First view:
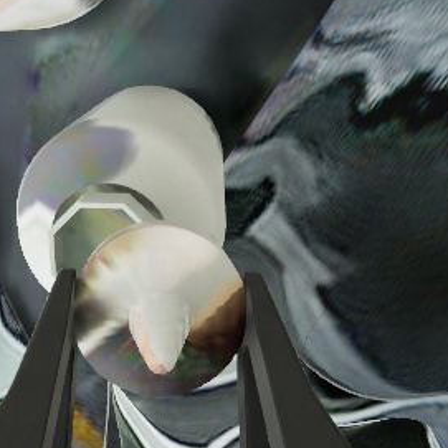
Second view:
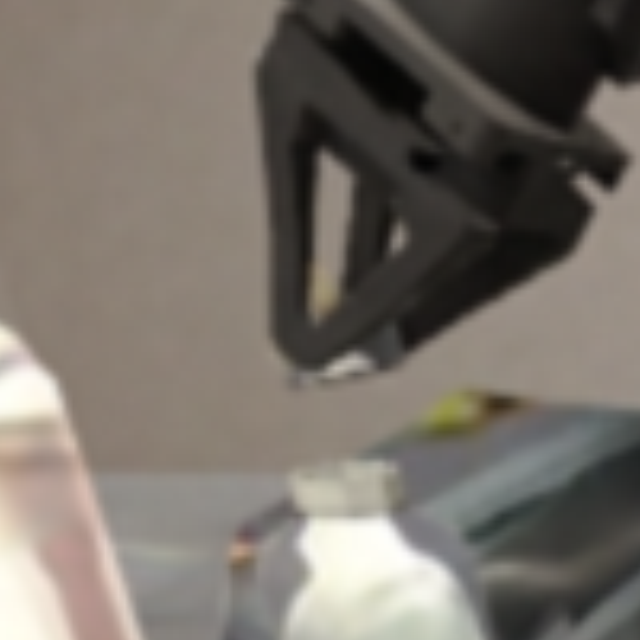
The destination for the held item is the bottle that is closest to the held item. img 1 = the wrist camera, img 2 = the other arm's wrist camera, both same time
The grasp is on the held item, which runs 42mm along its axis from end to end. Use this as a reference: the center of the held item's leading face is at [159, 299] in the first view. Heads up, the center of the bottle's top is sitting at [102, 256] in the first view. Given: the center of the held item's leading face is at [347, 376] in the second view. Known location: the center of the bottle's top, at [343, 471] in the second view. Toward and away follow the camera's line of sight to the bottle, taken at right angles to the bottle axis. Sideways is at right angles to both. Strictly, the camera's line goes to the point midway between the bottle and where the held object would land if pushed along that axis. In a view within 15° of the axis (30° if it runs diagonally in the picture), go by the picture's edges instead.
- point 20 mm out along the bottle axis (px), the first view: [89, 286]
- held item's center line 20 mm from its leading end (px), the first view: [159, 325]
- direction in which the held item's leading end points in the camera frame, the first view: [0.00, -0.02, 1.00]
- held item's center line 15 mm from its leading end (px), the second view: [327, 322]
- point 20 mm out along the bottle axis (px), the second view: [325, 400]
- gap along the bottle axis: 25 mm
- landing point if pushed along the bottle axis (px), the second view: [368, 461]
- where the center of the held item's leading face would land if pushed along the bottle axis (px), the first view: [166, 260]
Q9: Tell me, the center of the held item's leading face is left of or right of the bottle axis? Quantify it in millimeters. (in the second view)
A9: 8 mm right
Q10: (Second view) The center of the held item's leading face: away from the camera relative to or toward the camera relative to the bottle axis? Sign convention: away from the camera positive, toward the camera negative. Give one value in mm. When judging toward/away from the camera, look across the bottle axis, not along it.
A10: +15
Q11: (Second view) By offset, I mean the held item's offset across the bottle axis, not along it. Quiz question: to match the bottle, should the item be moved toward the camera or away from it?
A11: Toward it
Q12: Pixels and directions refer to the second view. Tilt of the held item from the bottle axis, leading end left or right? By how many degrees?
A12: 7° right
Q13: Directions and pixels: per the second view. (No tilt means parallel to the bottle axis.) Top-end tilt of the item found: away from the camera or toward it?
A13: The top end is tilted 9° away from the camera.
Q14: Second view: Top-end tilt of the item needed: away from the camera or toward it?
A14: The top end needs tilting 9° toward the camera.
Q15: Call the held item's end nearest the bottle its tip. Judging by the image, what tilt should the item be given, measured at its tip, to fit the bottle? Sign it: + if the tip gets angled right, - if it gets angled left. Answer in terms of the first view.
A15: 2°
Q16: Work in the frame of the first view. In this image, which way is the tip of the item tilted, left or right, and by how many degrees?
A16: Left, 2 degrees
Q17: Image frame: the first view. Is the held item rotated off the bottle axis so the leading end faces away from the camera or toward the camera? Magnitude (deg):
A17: 11° away
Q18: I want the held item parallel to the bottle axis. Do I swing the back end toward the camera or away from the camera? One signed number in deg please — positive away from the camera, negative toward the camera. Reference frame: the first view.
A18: +11
